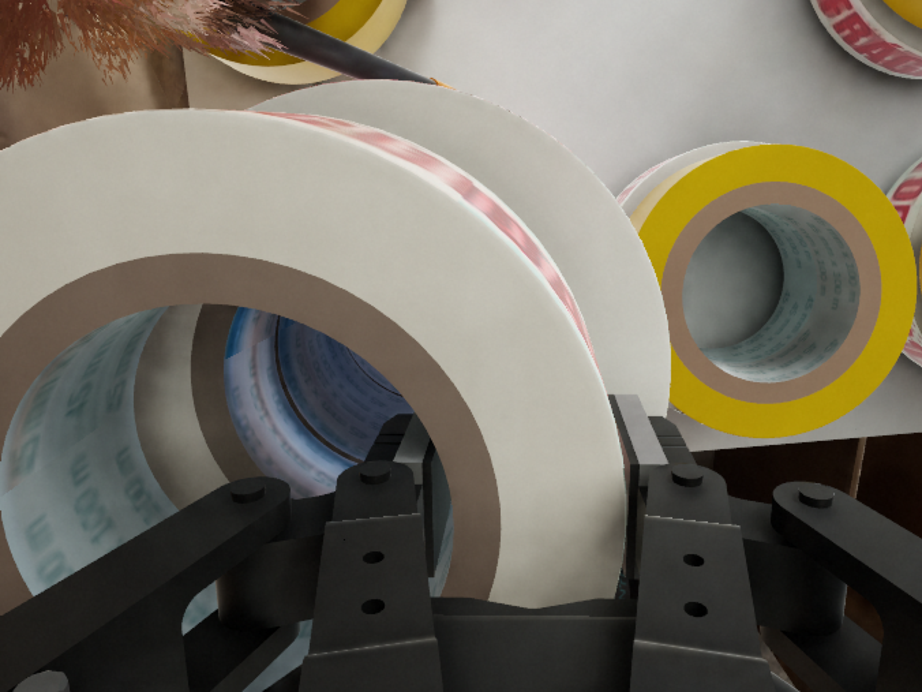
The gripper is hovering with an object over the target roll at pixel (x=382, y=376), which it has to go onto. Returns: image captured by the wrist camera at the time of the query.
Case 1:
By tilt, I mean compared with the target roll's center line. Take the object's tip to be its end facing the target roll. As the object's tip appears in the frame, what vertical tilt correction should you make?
Tip tilted down
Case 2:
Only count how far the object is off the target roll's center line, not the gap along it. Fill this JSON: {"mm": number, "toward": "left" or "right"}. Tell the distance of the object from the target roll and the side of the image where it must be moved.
{"mm": 16.2, "toward": "right"}
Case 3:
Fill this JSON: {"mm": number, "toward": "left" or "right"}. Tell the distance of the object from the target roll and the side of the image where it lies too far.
{"mm": 16.2, "toward": "left"}
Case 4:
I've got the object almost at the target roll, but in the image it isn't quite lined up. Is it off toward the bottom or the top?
bottom
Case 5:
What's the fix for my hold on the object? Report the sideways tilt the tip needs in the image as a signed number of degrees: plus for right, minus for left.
-2°
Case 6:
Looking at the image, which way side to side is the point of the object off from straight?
Right
